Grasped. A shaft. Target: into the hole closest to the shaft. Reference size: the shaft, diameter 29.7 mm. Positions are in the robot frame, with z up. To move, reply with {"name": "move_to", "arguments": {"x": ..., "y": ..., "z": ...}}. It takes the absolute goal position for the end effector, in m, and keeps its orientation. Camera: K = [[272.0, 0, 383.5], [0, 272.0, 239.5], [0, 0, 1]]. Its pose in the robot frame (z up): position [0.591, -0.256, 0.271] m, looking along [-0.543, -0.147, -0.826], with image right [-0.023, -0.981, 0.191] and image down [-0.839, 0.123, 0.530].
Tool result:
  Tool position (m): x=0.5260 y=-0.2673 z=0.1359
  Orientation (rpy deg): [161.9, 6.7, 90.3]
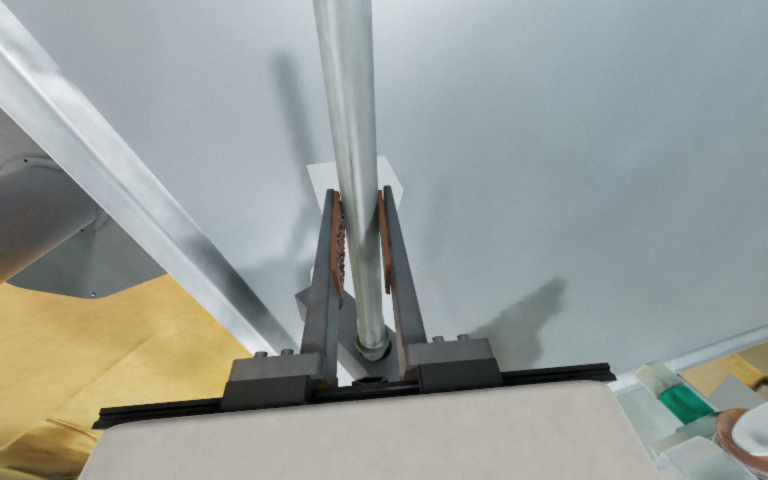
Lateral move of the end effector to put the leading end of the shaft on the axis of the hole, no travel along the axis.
{"name": "move_to", "arguments": {"x": 0.5260, "y": -0.2699, "z": 0.1311}}
